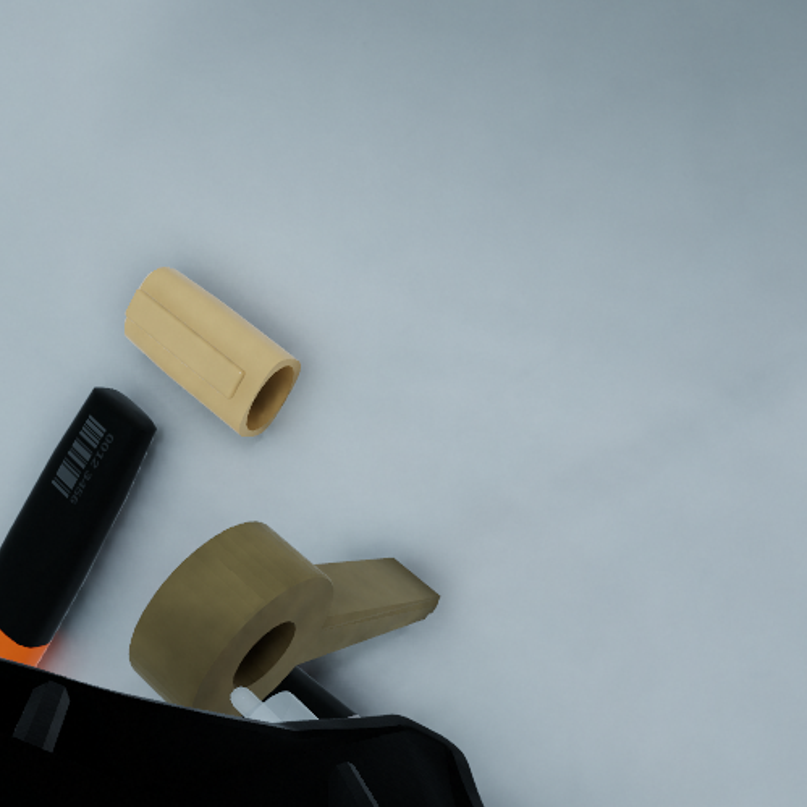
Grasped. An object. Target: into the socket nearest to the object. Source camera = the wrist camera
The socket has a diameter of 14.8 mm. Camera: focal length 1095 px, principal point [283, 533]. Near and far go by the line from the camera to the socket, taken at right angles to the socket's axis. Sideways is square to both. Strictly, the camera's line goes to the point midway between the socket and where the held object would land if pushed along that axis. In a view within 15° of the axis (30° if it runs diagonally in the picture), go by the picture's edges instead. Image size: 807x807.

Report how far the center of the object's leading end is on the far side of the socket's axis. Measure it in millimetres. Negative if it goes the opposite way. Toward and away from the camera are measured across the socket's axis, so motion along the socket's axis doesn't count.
-0.3
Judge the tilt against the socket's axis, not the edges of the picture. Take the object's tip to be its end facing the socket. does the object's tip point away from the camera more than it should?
yes
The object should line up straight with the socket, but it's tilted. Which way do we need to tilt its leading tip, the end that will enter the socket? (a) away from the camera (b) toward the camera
b
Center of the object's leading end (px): [234, 690]
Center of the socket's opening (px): [264, 655]
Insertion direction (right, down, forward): [-0.70, -0.60, 0.39]
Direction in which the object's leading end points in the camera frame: [-0.68, -0.58, 0.45]
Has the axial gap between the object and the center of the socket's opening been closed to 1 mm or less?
Yes
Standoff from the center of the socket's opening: 0.4 mm
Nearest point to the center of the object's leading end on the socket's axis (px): [266, 656]
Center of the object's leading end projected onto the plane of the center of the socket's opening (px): [232, 689]
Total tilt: 4°
